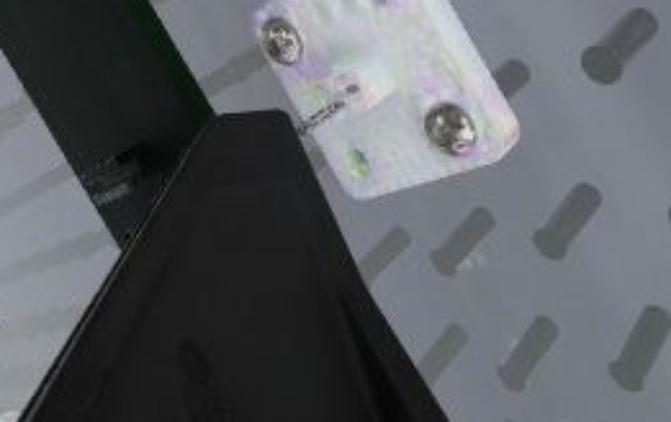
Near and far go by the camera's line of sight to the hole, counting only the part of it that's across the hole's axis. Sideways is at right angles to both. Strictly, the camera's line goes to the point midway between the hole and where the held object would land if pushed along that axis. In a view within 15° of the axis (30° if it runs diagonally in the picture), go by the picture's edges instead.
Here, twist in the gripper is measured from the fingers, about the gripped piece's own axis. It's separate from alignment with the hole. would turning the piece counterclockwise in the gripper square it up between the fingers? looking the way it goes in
yes
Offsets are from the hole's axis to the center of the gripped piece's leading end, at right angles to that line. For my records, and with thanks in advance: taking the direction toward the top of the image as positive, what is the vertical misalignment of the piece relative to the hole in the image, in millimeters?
-0.7 mm
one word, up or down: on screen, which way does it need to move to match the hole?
up
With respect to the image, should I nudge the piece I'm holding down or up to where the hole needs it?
up
